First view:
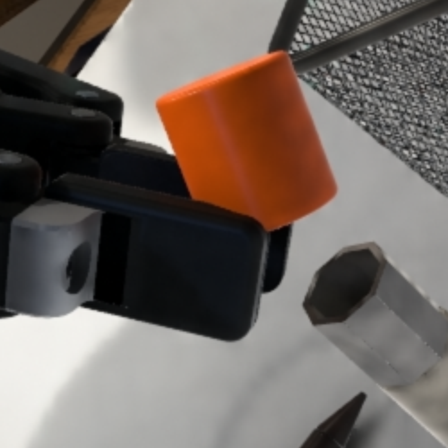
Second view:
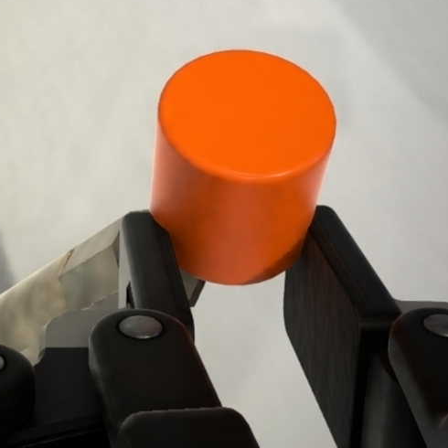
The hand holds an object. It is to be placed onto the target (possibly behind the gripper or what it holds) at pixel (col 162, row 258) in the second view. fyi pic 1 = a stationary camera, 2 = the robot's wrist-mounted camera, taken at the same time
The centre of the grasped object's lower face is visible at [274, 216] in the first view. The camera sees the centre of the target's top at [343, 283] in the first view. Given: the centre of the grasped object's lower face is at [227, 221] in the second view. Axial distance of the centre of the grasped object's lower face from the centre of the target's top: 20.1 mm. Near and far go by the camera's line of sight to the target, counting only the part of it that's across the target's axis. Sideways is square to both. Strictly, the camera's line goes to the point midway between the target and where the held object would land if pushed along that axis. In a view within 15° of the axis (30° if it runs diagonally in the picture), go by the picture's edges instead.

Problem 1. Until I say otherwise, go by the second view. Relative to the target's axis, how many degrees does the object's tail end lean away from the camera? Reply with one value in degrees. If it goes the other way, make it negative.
-14

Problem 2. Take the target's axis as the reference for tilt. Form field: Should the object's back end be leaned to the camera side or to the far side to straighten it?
The back end should be leaned 14° to the far side.
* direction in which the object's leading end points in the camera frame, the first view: [0.36, 0.92, 0.17]
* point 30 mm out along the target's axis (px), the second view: [264, 200]
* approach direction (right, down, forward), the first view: [0.65, 0.61, 0.46]
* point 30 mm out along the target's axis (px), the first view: [238, 181]
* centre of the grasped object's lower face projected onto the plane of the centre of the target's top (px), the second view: [162, 259]
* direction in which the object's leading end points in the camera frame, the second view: [0.03, 0.67, 0.74]
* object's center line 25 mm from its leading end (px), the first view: [222, 82]
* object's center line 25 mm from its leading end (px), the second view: [245, 115]

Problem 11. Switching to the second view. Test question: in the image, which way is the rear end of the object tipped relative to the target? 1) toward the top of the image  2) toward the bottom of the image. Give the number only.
1
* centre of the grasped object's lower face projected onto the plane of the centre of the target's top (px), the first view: [343, 283]
